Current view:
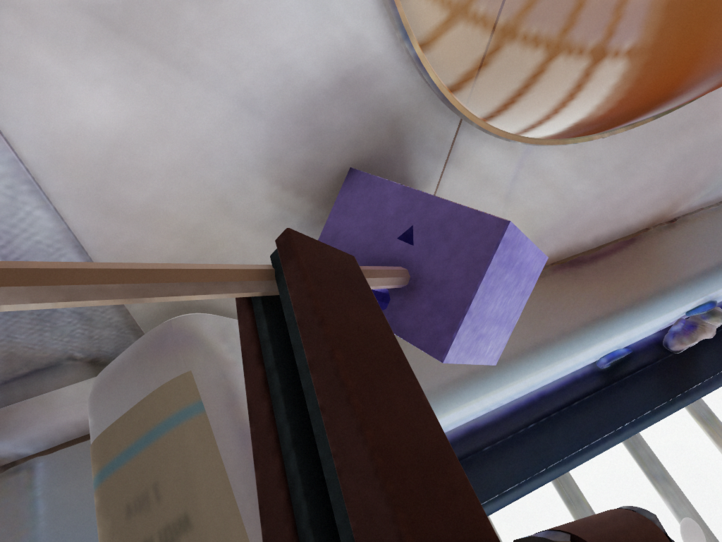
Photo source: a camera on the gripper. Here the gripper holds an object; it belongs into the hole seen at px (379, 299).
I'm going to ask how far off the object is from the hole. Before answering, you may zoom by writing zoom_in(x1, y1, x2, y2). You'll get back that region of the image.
zoom_in(340, 230, 460, 350)
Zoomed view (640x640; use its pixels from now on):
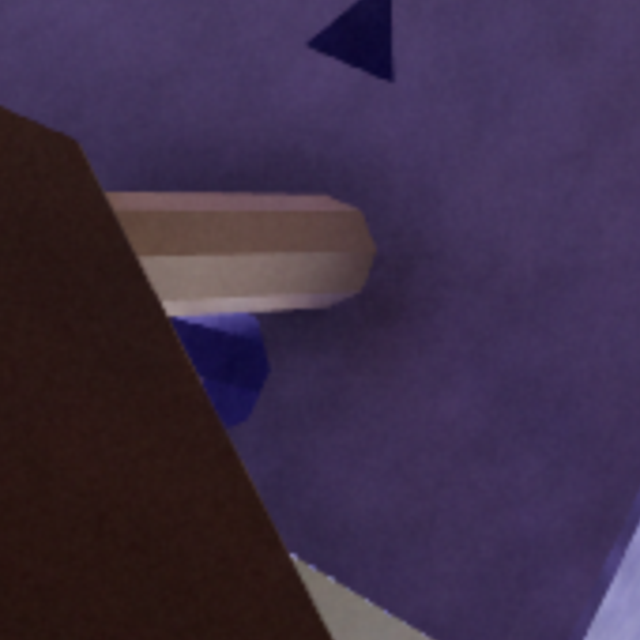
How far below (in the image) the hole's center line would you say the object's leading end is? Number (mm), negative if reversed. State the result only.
-9
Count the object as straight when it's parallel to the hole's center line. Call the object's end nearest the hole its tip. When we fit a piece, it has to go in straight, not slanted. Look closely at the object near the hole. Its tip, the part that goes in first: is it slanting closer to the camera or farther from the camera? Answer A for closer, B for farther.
B
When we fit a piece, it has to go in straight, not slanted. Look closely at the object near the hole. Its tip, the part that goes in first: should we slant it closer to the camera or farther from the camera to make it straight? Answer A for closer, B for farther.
A
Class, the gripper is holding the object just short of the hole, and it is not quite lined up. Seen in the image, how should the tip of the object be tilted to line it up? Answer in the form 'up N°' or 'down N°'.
down 10°
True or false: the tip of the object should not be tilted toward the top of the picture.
True
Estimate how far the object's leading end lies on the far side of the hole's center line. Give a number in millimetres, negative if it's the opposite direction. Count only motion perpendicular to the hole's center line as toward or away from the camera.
-8
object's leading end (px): (325, 251)
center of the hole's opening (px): (209, 367)
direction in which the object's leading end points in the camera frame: [0.53, 0.00, 0.85]
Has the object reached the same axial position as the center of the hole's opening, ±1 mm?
no
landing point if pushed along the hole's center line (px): (353, 261)
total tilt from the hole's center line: 11°
